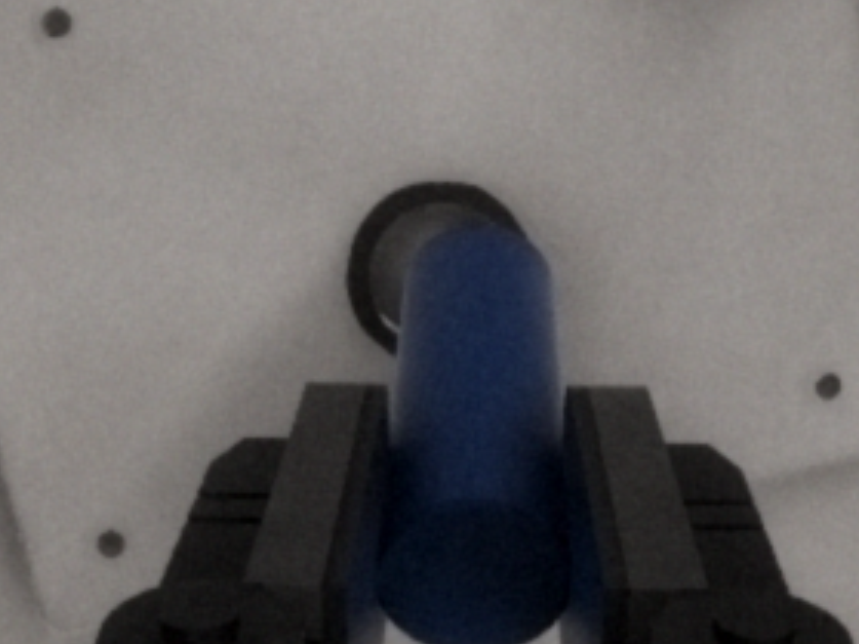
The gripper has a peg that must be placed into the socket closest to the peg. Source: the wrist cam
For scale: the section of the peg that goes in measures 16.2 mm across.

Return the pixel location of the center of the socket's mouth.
(441, 275)

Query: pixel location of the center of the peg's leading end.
(479, 290)

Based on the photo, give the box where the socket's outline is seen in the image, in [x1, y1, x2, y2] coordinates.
[367, 203, 513, 348]

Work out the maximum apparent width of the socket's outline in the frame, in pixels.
148 px

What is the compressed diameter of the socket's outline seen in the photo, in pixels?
143 px

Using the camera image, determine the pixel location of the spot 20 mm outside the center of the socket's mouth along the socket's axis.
(471, 308)

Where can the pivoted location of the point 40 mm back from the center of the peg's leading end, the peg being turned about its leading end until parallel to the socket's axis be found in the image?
(563, 377)

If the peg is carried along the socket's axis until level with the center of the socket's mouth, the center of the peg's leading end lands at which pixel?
(460, 270)

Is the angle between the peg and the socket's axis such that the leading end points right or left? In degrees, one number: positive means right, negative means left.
10

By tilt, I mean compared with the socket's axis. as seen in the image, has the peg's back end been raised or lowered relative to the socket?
it's been lowered.

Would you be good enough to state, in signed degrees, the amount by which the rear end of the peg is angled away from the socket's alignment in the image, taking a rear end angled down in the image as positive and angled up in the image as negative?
+17°
